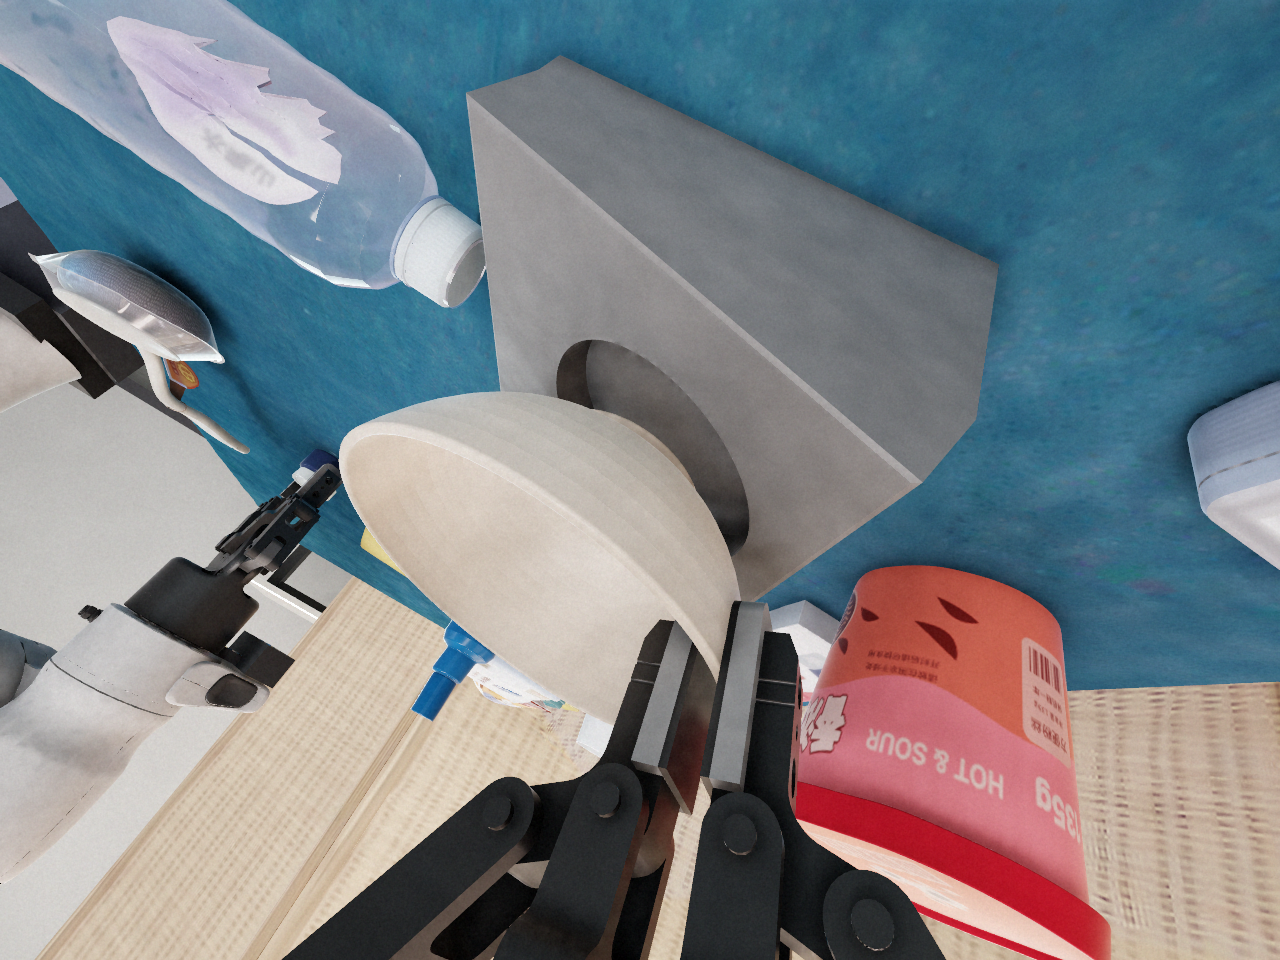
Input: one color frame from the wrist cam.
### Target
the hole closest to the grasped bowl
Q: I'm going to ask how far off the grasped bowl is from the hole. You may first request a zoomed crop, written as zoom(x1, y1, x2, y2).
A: zoom(360, 180, 880, 700)
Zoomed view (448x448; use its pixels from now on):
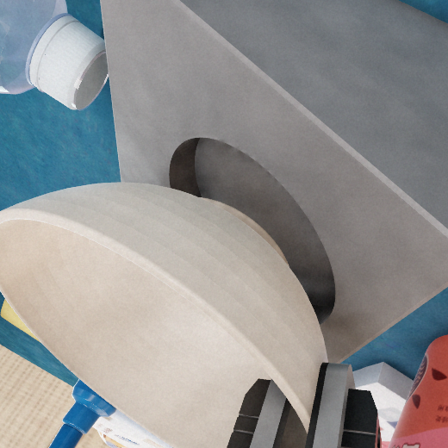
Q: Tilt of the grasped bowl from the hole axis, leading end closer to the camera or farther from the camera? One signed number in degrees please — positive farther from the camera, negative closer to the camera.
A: +12
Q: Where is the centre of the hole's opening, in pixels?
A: [242, 239]
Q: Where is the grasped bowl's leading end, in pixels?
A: [223, 257]
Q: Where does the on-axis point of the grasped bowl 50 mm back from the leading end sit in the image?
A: [139, 362]
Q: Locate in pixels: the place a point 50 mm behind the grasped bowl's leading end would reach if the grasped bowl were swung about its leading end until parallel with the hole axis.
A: [112, 344]
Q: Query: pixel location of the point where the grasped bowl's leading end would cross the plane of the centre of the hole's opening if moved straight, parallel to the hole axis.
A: [243, 241]
